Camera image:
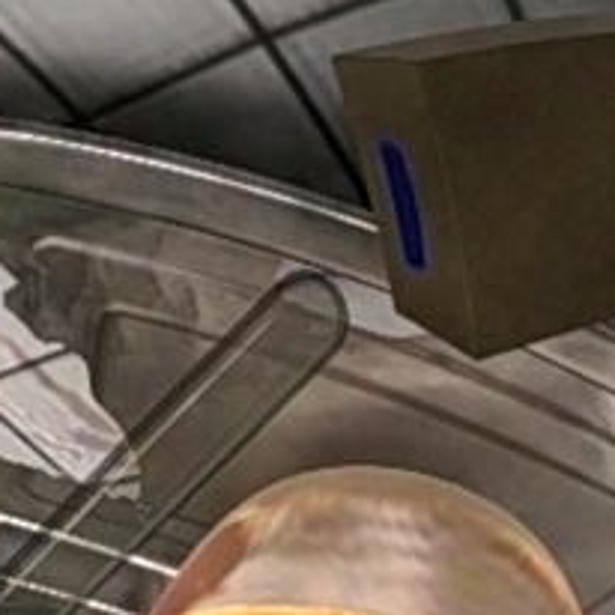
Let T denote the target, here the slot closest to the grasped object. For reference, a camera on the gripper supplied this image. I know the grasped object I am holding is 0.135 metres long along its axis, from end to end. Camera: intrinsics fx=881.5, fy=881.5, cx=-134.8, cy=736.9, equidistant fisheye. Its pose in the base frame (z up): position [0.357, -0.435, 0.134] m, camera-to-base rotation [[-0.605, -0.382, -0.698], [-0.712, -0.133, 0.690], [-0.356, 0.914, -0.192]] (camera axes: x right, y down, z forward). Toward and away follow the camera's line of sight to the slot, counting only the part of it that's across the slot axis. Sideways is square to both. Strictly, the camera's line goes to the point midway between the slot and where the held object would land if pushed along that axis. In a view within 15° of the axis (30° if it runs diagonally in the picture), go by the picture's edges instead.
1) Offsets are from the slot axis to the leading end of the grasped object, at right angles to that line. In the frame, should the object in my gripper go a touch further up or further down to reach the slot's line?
up

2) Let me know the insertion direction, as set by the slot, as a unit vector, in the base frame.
[-0.22, -0.79, -0.57]

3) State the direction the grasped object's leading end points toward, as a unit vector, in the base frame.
[0.14, -0.65, -0.75]

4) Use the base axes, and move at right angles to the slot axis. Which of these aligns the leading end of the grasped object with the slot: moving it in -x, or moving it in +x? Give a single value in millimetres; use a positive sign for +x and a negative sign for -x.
+4

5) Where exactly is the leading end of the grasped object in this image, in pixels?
(339, 287)

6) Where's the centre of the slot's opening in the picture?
(405, 207)

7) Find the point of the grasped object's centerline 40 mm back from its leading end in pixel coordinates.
(67, 562)

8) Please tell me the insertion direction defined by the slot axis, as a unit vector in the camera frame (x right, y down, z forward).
[0.90, -0.33, -0.28]

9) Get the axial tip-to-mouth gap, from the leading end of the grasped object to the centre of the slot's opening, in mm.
11 mm

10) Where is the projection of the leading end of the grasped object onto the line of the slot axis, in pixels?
(314, 234)

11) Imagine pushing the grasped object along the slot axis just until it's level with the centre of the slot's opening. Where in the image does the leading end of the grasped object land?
(430, 259)
